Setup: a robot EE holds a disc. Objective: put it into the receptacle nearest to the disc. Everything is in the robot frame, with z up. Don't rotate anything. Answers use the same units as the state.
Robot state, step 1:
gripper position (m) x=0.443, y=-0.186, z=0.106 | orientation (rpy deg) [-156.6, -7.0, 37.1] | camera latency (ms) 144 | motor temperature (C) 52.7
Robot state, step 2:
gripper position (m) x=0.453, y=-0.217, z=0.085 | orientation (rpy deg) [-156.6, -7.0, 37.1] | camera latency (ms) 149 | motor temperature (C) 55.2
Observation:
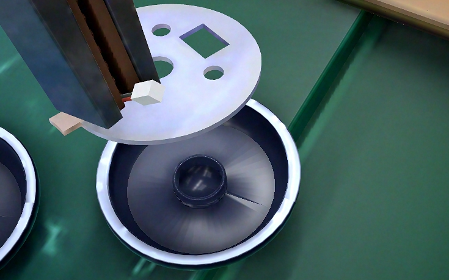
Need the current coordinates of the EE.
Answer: x=0.453, y=-0.217, z=0.085
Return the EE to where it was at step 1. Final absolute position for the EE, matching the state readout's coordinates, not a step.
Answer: x=0.443, y=-0.186, z=0.106
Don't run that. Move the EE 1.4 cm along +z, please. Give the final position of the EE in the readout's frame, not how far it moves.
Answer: x=0.453, y=-0.217, z=0.099
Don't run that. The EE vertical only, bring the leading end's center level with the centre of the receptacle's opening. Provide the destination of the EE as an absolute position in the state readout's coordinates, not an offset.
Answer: x=0.453, y=-0.217, z=0.034
